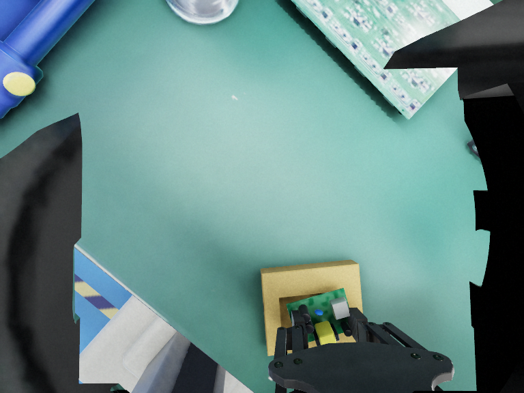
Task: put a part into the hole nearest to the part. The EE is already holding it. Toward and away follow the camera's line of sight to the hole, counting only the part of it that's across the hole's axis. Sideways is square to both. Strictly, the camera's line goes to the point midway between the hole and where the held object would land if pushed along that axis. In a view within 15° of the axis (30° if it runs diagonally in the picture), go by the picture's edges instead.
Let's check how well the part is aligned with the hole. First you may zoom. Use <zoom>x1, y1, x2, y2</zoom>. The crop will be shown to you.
<zoom>250, 230, 390, 370</zoom>
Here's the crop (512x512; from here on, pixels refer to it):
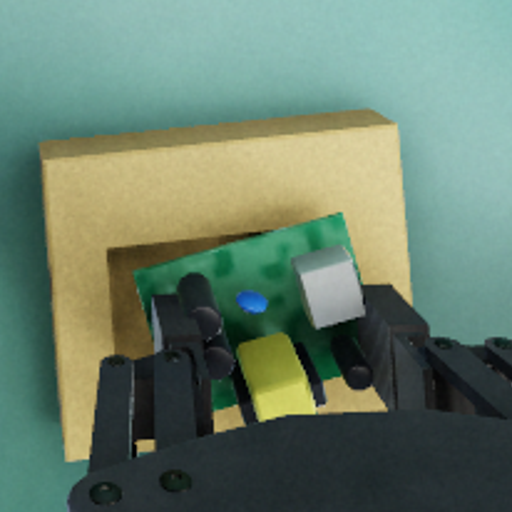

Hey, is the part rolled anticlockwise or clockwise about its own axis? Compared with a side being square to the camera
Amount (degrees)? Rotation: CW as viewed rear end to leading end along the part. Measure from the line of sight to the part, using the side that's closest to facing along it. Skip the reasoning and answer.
5.8 degrees clockwise

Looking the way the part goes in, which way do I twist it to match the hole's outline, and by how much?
Clockwise, 12.3°

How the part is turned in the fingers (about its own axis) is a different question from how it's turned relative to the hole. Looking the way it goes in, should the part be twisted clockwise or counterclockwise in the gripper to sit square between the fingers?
It should be twisted clockwise in the gripper.

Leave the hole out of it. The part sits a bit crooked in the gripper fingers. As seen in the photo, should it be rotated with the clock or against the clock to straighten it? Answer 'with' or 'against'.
with

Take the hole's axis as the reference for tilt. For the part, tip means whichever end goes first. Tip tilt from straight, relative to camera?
2.4° toward the camera.

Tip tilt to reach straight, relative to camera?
2.4° away from the camera.

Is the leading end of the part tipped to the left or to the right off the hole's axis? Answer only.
Right

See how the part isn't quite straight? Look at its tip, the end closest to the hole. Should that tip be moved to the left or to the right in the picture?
Left

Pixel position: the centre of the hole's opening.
[215, 316]

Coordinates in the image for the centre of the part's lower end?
[258, 315]

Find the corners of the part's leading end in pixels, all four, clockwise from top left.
[132, 270], [341, 211], [383, 360], [176, 418]

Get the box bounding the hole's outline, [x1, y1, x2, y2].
[106, 225, 323, 408]

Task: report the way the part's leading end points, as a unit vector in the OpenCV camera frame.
[0.01, -0.08, 1.00]

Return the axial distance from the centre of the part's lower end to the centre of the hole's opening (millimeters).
9.4

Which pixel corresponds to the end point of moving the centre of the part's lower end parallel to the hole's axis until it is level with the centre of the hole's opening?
[245, 295]
